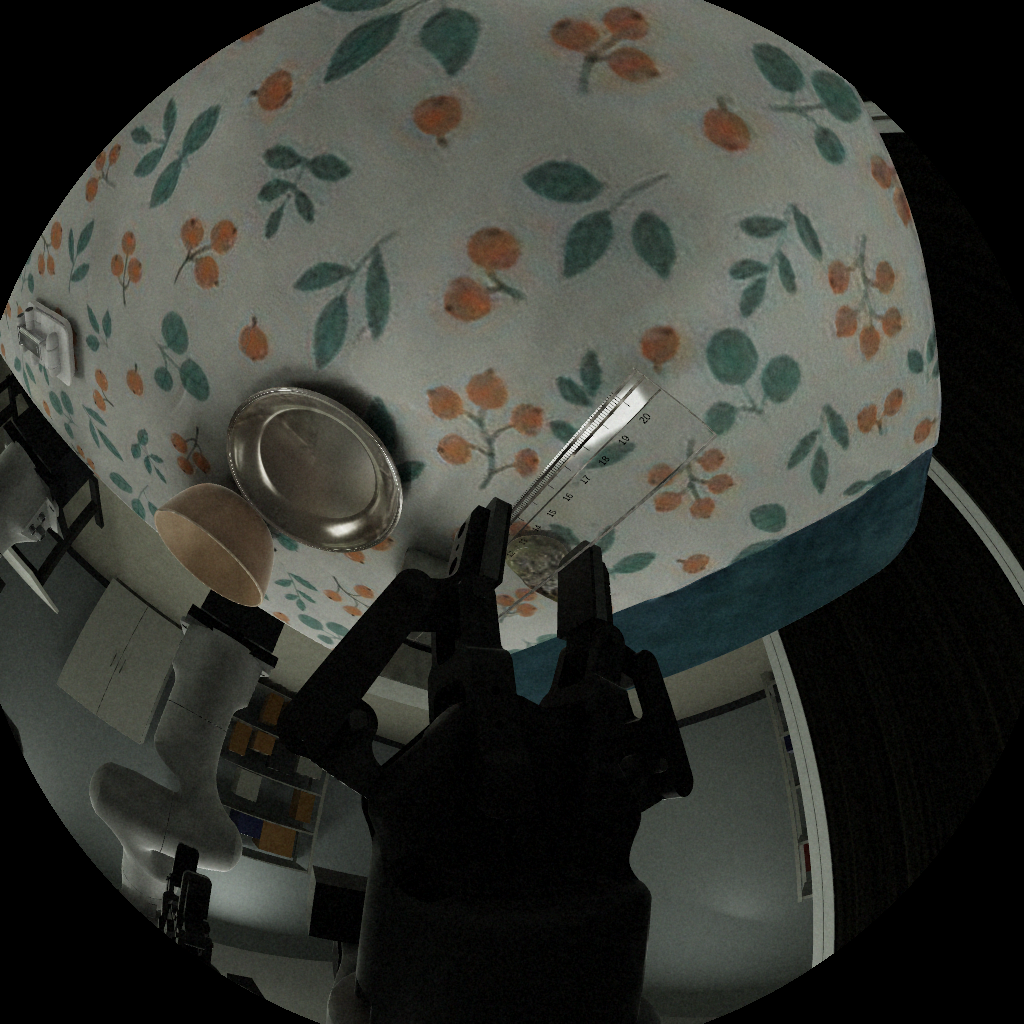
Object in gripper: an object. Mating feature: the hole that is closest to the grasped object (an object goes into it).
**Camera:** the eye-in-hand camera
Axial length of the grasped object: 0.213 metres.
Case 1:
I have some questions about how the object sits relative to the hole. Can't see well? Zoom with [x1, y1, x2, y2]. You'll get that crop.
[360, 590, 470, 700]
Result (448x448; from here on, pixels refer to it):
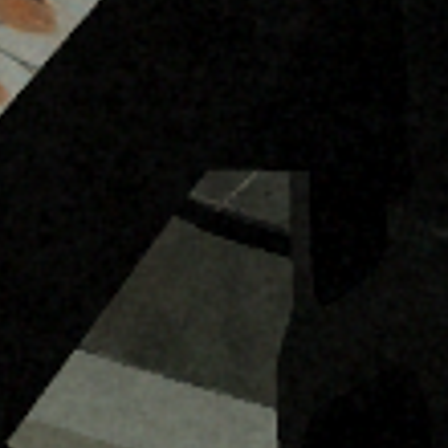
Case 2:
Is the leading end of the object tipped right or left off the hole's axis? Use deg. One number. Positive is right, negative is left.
-3
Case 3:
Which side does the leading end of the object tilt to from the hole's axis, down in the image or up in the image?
up
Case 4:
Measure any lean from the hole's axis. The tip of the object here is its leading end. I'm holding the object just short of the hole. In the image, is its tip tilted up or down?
Up
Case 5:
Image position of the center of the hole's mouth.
[263, 236]
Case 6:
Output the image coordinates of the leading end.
[268, 225]
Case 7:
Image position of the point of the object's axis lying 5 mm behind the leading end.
[278, 216]
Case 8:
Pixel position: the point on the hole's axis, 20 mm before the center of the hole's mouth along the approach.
[297, 190]
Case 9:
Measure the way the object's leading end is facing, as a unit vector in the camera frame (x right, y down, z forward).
[-0.50, 0.57, 0.65]
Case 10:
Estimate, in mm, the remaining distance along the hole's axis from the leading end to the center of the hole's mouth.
4.2 mm
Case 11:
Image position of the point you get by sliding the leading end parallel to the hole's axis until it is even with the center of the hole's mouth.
[261, 234]
